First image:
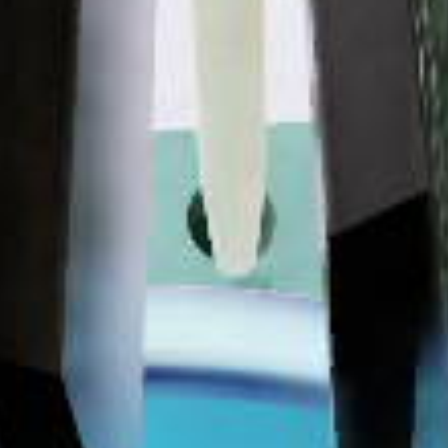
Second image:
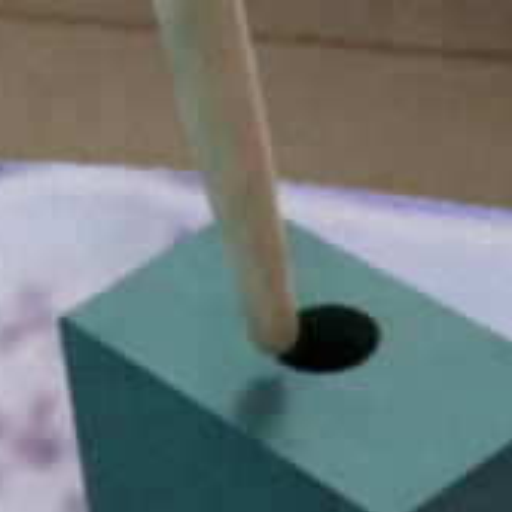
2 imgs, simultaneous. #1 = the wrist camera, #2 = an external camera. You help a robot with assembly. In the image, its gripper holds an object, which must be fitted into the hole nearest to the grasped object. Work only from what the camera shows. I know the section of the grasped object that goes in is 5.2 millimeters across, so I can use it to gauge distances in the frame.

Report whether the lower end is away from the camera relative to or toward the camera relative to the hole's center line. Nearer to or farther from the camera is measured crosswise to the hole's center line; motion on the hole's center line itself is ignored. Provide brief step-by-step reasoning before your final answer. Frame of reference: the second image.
The second image: lower end at [276, 344], hole at [324, 338]
The first image: lower end at [235, 259], hole at [231, 219]
Let g be the gap along the axis, d the offset away from the second image's camera, and s the offset to the right in the second image
s ≈ -3.6 mm
In the second image it looks -0.1 mm out along the axis: 0.78 g + 0.63 d + 0.01 s = -0.1
In the first image it looks 1.1 mm across the axis (right is positive): -0.92 d + 0.39 s = 1.1
Solving: g = 2.1 mm, d = -2.7 mm
So: toward
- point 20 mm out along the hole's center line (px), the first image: [253, 119]
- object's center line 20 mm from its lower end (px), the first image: [233, 176]
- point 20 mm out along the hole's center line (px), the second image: [312, 115]
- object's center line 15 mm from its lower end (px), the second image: [237, 176]
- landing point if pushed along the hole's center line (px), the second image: [278, 365]
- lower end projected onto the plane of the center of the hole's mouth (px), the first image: [233, 269]

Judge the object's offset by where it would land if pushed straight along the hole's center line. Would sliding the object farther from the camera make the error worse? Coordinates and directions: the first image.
No
